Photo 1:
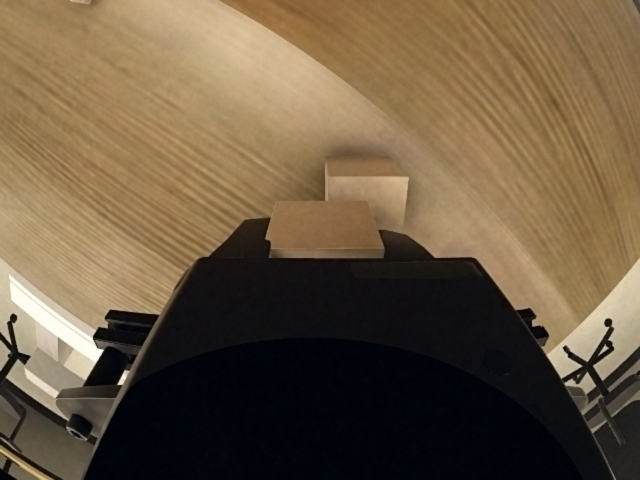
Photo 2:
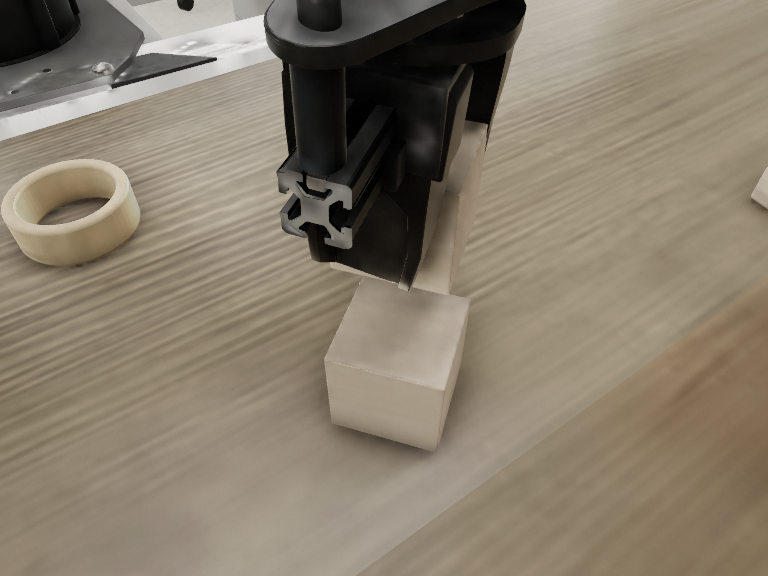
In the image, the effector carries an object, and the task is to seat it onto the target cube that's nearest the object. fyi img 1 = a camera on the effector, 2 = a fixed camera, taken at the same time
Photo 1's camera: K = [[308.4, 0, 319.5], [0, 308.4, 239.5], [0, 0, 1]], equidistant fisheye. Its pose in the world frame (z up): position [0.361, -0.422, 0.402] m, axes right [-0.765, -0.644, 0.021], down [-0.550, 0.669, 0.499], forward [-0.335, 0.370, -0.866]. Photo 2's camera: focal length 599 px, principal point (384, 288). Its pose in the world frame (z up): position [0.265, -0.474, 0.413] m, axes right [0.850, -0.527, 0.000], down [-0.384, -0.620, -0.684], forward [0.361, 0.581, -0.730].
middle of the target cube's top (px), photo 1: (367, 213)
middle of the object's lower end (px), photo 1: (321, 240)
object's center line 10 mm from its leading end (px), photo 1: (321, 256)
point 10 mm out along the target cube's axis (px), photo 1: (372, 226)
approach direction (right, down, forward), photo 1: [-0.02, -0.50, 0.87]
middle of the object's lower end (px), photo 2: (405, 242)
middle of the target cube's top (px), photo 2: (400, 327)
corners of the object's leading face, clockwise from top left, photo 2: (370, 197), (475, 218), (448, 296), (330, 268)
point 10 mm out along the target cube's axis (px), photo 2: (401, 299)
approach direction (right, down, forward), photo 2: [0.00, 0.68, 0.73]
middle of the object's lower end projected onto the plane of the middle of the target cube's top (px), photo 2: (404, 275)
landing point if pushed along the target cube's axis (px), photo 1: (320, 224)
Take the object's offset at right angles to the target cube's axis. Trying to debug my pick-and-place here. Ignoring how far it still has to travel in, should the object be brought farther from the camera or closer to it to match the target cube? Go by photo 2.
Closer
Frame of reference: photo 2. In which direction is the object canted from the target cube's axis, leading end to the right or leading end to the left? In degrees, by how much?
0 degrees
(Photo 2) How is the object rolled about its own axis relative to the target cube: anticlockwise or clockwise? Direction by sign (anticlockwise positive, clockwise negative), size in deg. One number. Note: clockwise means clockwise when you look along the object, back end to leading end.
-1
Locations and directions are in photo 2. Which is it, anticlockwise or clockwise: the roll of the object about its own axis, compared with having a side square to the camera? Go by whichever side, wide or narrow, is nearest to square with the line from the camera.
clockwise
